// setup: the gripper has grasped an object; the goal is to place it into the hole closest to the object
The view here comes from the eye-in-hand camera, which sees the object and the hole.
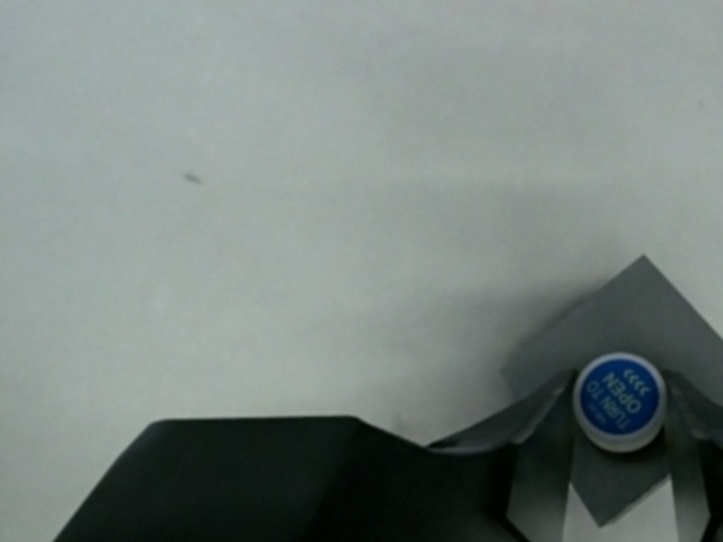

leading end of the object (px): [621, 408]
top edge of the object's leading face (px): [621, 367]
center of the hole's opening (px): [628, 411]
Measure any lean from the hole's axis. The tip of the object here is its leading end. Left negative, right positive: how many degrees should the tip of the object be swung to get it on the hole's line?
10.6°
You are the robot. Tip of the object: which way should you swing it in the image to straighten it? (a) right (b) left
a
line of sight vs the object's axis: 14.8°
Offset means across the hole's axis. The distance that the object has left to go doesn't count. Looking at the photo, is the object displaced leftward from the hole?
No
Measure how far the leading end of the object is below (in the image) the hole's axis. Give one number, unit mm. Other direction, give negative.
2.3
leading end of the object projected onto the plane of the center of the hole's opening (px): [632, 416]
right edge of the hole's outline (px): [671, 409]
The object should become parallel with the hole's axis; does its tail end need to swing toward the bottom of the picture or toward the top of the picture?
down
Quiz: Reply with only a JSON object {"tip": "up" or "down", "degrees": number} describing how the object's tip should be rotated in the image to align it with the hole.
{"tip": "up", "degrees": 4.4}
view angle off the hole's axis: 15.4°
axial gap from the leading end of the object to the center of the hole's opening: 18.6 mm
